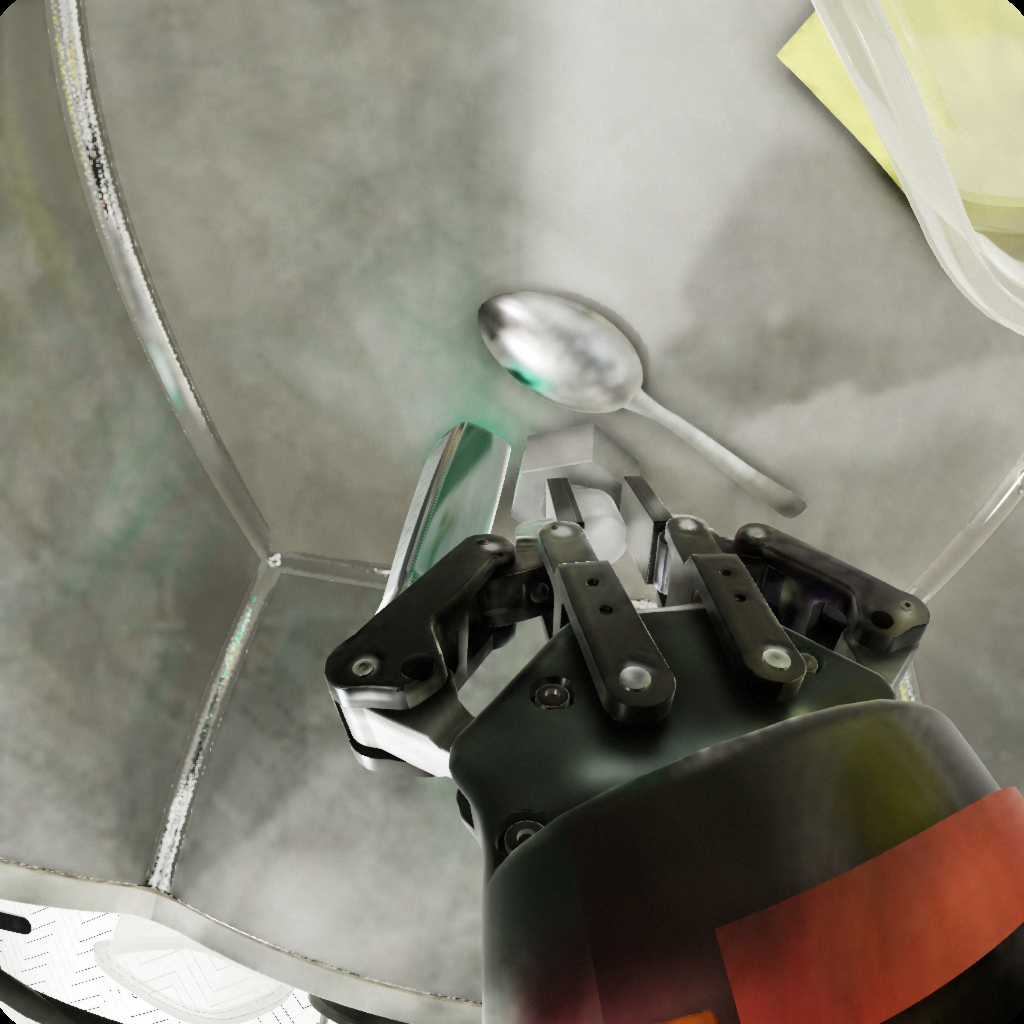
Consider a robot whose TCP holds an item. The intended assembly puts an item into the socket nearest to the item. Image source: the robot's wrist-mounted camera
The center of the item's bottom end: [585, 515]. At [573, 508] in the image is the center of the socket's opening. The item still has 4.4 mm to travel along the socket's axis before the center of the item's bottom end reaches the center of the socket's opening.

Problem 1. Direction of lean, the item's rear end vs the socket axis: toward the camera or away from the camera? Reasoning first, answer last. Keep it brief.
Leading end at [585, 515]
10 mm back along its center line: [591, 530]
If it were straight, that would be at [584, 536]
The difference has a component of 5.1 px toward the camera
At about 1.74 px/mm, that's 5.1 / 1.74 = 2.9 mm
Its rear end leans asin(2.9 / 10) = 17° that way, so its leading end points away from the camera
Answer: Toward
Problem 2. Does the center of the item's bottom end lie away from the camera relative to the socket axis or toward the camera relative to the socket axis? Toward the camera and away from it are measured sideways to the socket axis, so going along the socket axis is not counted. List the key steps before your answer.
Leading end at [585, 515], socket at [573, 508]
Gap along the axis ≈ 4.4 mm
Pushed straight in, it lands at [586, 506]
Its miss has a component of 2.4 px toward the camera
Scale that way ≈ 1.75 px/mm
Offset = 2.4 / 1.75 = 1.4 mm
Answer: Toward
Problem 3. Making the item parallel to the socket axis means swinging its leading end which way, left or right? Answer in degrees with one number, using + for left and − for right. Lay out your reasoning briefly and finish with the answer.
Leading end at [585, 515]
10 mm back along its center line: [591, 530]
If it were straight, that would be at [584, 536]
The difference has a component of 6.8 px right
At about 2.8 px/mm, that's 6.8 / 2.8 = 2.4 mm
Its rear end leans asin(2.4 / 10) = 14° that way, so its leading end points left
Answer: -14
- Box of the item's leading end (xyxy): [554, 488, 615, 541]
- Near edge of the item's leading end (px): [585, 488]
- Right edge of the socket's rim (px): [607, 510]
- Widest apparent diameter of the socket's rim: 68 px
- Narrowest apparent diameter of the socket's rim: 45 px
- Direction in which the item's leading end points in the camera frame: [-0.09, -0.53, 0.85]
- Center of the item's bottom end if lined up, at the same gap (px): [572, 517]
